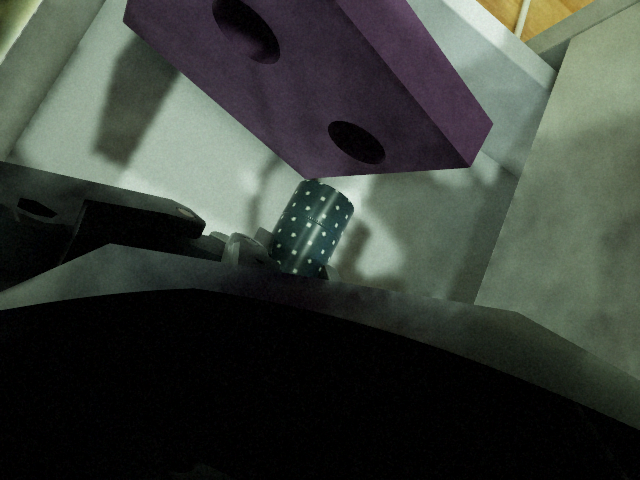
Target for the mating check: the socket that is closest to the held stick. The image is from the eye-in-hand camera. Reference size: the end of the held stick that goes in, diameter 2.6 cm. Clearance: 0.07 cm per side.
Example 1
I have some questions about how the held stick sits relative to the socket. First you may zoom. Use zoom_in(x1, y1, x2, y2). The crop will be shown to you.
zoom_in(230, 70, 450, 290)
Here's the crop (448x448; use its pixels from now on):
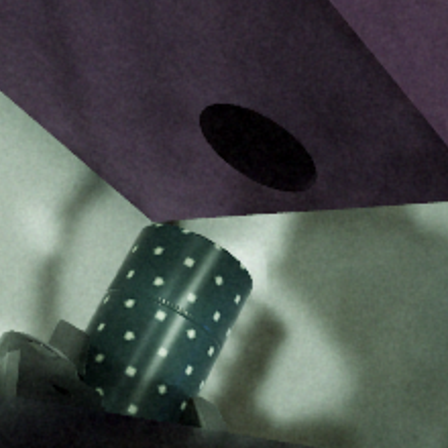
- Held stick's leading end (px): (196, 259)
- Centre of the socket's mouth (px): (257, 150)
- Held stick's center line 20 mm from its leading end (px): (153, 343)
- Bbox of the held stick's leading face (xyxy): [140, 221, 254, 293]
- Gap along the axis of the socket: 24.9 mm

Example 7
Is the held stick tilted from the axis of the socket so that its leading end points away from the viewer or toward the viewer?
Away

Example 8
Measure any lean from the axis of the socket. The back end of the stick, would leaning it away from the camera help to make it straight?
Yes

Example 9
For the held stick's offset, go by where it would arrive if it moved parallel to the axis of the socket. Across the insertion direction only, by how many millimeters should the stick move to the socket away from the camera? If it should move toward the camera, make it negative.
-5.4 mm

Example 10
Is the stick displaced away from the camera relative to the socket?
Yes

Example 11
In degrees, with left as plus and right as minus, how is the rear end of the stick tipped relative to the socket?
-4°

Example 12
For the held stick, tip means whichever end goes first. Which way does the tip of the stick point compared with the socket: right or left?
Left
